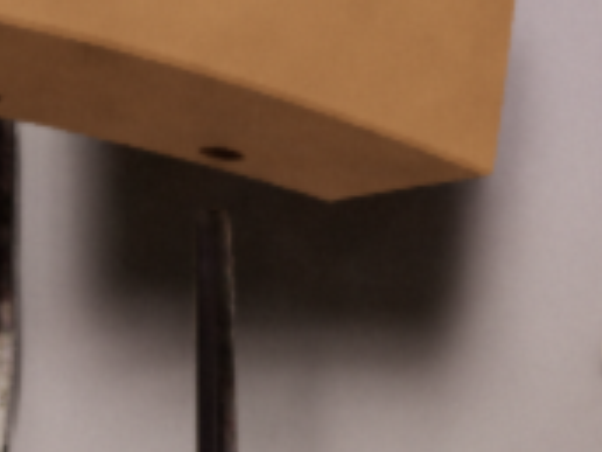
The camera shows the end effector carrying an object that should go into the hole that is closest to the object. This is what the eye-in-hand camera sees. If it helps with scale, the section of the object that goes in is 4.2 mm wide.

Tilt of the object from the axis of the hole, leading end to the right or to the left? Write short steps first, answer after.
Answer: Leading end at [212, 210]
20 mm back along its center line: [215, 380]
If it were straight, that would be at [185, 386]
The difference has a component of 28.6 px to the right
At about 9.52 px/mm, that's 28.6 / 9.52 = 3.0 mm
Its tail end leans asin(3.0 / 20) = 9° that way, so its leading end points to the left
=> left

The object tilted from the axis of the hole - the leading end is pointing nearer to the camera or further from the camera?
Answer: further
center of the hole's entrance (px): [221, 153]
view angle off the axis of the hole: 74°
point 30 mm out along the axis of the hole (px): [181, 411]
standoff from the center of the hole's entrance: 7.3 mm
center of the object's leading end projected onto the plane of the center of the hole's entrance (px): [221, 148]
